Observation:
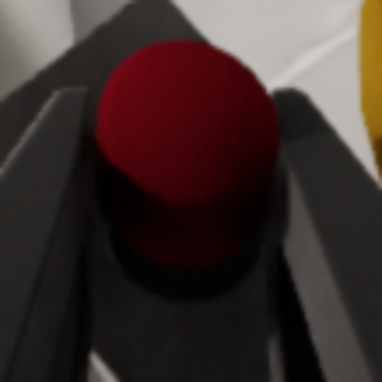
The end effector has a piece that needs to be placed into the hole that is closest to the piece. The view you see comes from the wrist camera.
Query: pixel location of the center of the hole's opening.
(181, 221)
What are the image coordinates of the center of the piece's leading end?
(180, 184)
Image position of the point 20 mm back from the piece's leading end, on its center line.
(204, 133)
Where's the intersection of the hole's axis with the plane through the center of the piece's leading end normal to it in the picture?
(175, 196)
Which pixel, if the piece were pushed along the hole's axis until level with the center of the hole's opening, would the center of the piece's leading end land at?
(185, 210)
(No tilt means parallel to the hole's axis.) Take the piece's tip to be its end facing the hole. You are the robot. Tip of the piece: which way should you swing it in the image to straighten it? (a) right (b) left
a
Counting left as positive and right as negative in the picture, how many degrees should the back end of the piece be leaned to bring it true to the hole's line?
8°
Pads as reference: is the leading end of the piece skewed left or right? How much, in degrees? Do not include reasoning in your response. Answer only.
left, 5°
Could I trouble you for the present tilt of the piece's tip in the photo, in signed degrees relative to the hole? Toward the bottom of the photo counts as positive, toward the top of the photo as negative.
+3°
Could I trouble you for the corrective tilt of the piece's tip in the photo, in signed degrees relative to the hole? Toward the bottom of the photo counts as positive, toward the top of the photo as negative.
-3°
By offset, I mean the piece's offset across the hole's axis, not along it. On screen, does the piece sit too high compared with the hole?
Yes
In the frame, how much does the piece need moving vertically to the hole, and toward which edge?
1.3 mm, toward the bottom edge
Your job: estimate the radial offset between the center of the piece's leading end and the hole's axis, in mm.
1.4 mm
